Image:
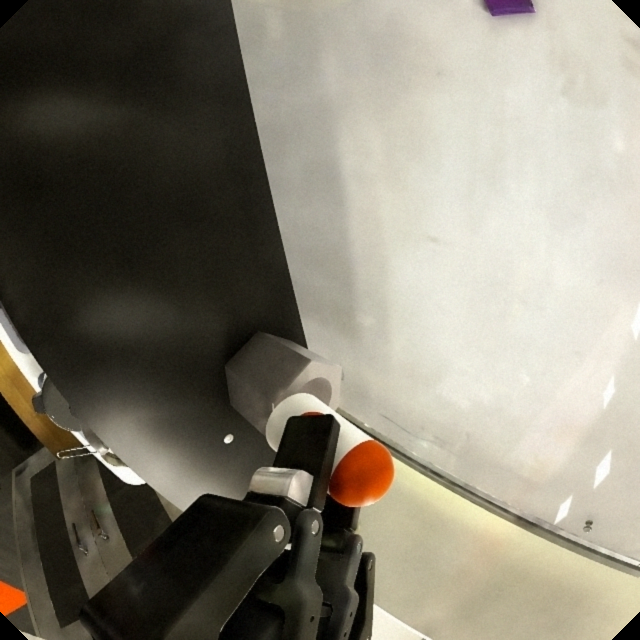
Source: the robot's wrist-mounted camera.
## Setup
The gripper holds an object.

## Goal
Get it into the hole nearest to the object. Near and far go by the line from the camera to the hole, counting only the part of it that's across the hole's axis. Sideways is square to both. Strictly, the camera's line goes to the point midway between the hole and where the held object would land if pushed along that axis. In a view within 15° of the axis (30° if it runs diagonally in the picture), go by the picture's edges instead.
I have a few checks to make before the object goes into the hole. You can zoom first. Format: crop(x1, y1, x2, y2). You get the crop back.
crop(150, 300, 400, 550)
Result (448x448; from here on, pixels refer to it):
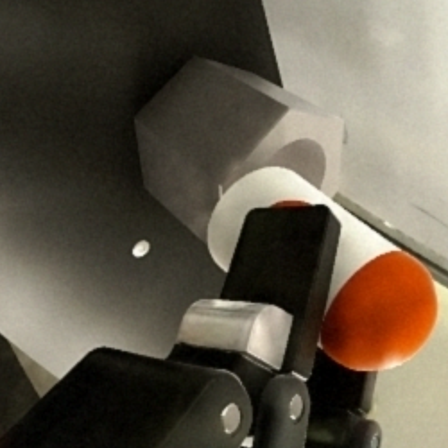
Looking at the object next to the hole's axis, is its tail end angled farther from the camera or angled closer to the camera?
Closer
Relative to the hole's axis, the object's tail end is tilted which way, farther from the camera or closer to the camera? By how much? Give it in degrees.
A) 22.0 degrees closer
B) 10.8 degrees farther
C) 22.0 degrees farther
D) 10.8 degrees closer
D
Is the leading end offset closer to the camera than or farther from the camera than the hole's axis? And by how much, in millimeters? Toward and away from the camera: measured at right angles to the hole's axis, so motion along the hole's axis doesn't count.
14.2 mm closer
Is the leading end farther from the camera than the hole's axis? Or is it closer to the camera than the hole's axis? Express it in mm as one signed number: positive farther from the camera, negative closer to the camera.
-14.2
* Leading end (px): (259, 220)
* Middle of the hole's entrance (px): (287, 189)
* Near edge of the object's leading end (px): (220, 195)
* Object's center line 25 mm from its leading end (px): (315, 265)
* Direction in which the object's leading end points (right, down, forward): [-0.61, -0.20, 0.77]
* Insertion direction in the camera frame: [-0.71, -0.29, 0.64]
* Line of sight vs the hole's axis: 56.6 degrees
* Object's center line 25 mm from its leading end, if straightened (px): (325, 268)
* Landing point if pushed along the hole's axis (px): (240, 207)
